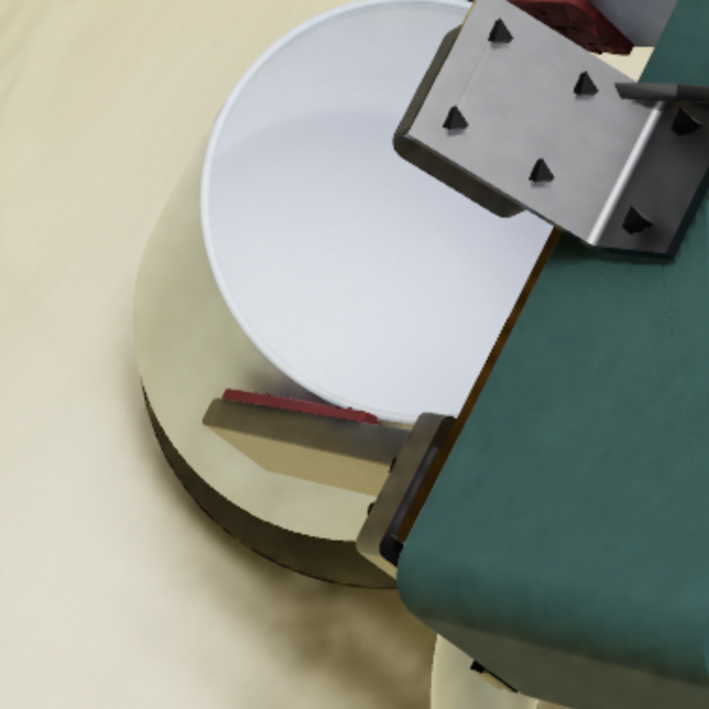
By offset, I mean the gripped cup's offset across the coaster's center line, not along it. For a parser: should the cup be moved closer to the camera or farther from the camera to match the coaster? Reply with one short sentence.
It should be moved farther from the camera.

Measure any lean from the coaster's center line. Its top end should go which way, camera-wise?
Away from the camera.

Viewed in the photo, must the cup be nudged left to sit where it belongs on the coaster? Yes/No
No

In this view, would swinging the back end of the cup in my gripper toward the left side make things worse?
No

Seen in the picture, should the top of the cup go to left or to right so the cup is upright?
left
